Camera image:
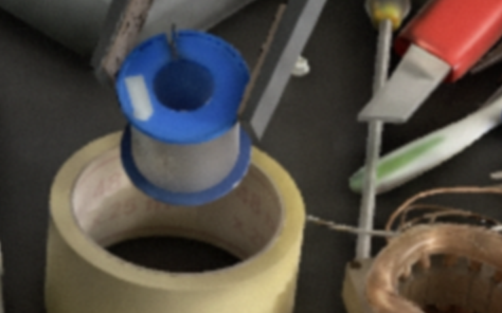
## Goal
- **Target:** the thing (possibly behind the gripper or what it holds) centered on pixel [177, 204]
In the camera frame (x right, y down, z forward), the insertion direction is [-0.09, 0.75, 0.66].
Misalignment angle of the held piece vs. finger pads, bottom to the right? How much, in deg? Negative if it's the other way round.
0

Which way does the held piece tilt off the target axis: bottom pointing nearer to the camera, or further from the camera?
Further

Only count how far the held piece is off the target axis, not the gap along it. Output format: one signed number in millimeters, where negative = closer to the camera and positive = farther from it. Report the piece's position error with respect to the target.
5

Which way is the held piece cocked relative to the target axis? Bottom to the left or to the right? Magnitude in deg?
4° right

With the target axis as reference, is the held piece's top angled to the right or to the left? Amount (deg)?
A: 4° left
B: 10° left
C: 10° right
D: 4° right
A

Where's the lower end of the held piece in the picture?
[185, 150]

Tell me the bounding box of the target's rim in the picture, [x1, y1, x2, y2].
[73, 139, 281, 273]

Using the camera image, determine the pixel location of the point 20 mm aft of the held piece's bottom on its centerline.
[184, 121]

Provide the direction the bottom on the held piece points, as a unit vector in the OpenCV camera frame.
[0.00, 0.50, 0.86]

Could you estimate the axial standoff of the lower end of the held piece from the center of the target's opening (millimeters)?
23

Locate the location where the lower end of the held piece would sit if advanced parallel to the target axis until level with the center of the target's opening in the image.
[181, 196]
